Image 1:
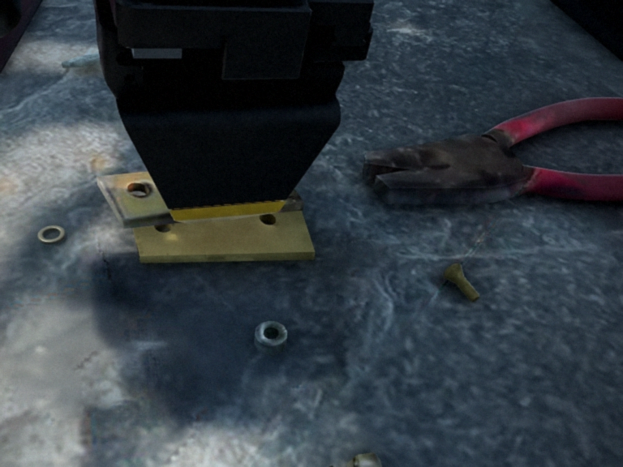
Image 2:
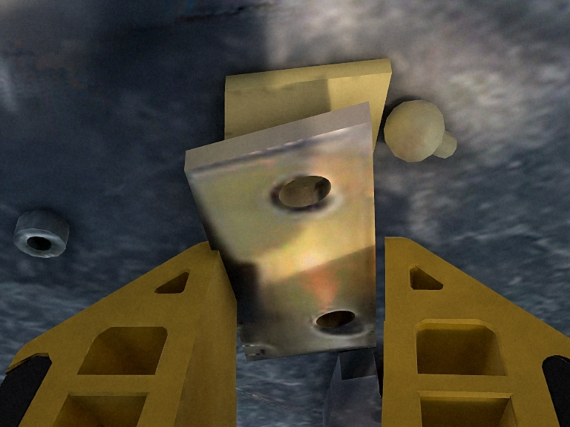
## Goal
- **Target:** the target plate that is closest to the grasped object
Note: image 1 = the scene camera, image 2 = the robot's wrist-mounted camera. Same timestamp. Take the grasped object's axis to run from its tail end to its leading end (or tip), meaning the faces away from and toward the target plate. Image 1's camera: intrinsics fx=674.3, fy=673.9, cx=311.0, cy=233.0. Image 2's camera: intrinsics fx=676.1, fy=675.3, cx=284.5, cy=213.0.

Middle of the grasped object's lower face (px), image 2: (294, 253)
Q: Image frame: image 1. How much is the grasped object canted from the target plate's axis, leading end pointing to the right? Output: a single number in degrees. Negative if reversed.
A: -1
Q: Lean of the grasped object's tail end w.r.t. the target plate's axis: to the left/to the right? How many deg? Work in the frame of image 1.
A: Right, 1°
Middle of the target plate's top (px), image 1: (220, 229)
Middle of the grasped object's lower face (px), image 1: (200, 197)
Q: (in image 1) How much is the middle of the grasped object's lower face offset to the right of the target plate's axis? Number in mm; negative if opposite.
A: -7.2
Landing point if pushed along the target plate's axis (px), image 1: (201, 230)
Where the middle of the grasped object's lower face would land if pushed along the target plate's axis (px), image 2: (293, 184)
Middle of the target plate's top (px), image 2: (291, 208)
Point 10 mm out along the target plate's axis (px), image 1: (220, 209)
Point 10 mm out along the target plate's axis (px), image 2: (291, 249)
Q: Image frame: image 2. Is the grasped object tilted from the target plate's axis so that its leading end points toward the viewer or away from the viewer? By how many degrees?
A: Toward, 1°
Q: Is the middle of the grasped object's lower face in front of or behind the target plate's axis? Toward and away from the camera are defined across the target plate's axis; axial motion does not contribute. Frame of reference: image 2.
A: In front
